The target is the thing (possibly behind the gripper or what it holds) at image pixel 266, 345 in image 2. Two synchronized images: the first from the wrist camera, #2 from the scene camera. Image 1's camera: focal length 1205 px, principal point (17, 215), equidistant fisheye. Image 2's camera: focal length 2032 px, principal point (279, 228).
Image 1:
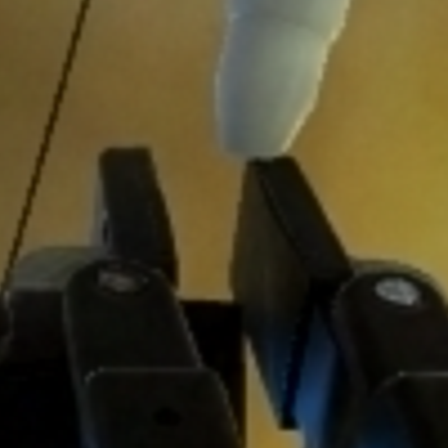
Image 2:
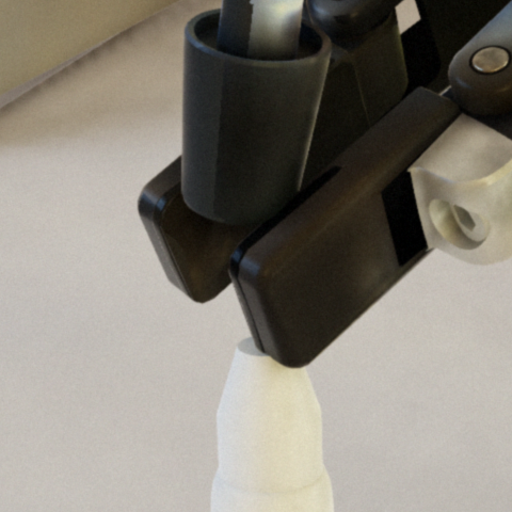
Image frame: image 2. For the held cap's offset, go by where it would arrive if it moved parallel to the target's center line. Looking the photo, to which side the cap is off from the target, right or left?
Left
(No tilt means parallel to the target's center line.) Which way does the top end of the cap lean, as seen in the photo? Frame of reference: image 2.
Right
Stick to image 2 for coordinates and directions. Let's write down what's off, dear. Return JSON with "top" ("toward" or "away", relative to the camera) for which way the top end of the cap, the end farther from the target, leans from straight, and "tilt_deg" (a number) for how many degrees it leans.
{"top": "toward", "tilt_deg": 9}
